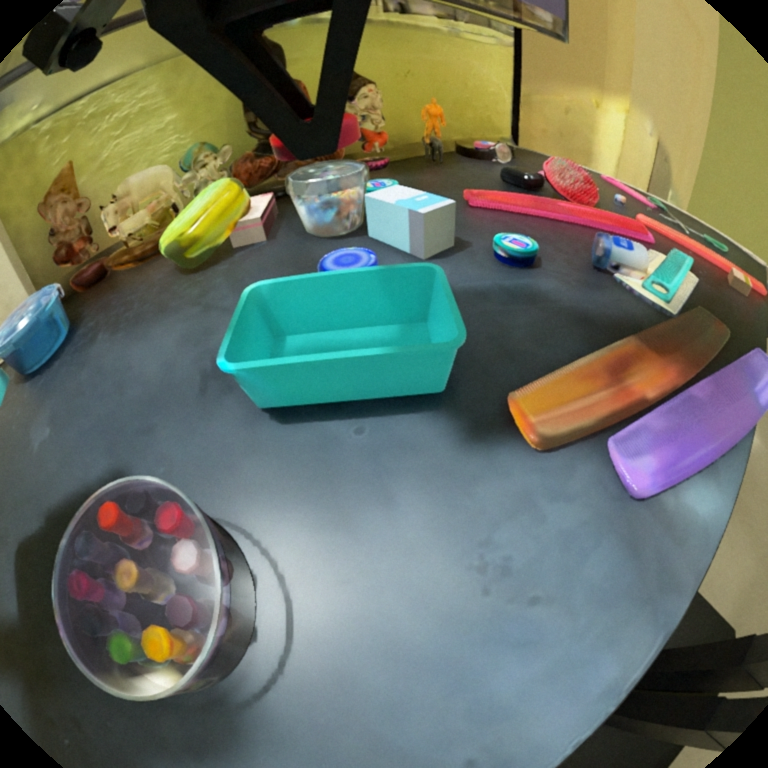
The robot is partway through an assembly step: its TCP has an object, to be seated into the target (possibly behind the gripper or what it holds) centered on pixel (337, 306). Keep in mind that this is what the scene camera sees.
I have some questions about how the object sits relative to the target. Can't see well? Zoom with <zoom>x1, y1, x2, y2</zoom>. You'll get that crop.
<zoom>150, 30, 610, 490</zoom>
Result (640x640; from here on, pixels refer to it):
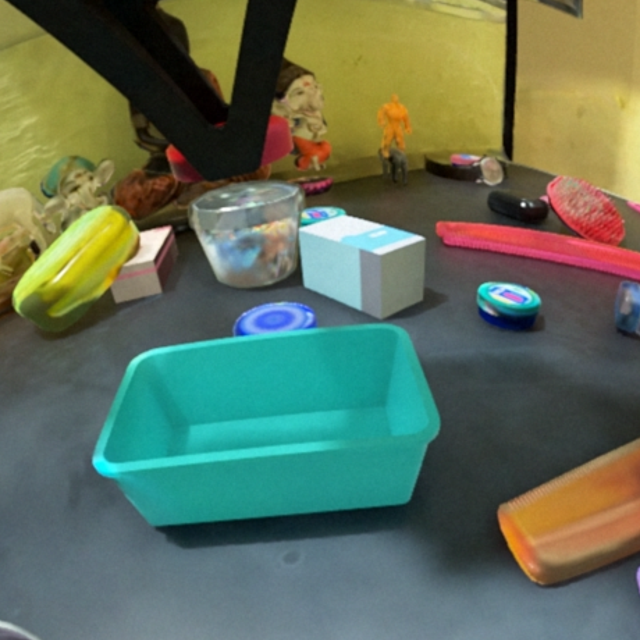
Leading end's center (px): (233, 160)
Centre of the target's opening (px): (261, 385)
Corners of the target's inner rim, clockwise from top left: (140, 357), (396, 327), (433, 432), (98, 466)
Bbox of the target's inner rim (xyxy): [98, 327, 433, 466]
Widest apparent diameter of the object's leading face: 122 px
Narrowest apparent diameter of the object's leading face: 26 px
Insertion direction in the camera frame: [0.07, 0.65, 0.75]
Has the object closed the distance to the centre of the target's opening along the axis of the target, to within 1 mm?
No
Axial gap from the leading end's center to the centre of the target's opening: 71.0 mm
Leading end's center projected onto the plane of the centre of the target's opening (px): (265, 354)
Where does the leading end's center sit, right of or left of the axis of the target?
Right
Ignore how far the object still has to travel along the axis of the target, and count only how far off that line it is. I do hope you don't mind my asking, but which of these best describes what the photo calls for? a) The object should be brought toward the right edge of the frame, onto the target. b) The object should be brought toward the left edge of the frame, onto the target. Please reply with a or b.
b
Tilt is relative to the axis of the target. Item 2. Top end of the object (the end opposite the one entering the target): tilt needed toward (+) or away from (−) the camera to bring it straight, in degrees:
-5°
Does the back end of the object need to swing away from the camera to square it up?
Yes
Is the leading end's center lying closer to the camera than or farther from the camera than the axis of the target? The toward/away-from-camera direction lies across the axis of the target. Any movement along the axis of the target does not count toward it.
Farther
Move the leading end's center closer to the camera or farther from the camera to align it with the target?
Closer
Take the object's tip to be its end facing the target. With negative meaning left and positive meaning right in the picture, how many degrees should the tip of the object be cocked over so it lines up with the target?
-5°
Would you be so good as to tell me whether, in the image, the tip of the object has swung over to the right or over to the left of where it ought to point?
It has swung 5° over to the right.
